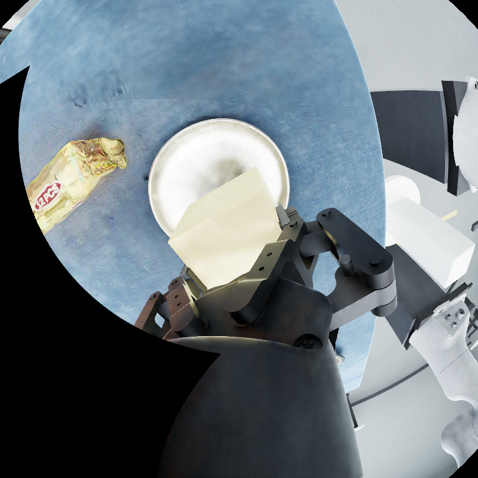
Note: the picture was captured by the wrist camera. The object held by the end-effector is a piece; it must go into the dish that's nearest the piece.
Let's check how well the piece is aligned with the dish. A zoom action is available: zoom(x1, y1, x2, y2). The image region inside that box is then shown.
zoom(70, 40, 350, 320)
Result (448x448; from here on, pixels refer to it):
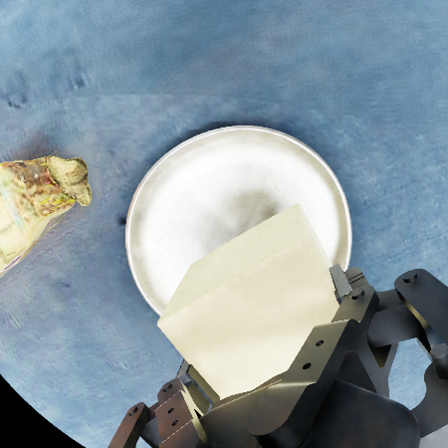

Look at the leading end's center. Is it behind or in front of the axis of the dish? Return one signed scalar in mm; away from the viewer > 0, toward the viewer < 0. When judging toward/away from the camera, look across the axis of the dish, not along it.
22.4

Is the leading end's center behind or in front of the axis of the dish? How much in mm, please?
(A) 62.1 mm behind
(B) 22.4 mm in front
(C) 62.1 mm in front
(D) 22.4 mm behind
D

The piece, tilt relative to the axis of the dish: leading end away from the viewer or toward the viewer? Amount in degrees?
away, 1 degree

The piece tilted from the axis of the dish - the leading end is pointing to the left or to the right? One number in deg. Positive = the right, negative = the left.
5

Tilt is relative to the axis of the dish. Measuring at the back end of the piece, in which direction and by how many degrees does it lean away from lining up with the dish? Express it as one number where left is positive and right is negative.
+5°
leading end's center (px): (273, 283)
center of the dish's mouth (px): (240, 247)
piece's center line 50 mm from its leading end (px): (273, 327)
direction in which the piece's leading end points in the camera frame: [0.01, -0.49, 0.87]
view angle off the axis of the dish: 19 degrees
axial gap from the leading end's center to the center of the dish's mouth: 5.9 mm
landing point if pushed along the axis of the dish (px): (272, 279)
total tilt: 5 degrees
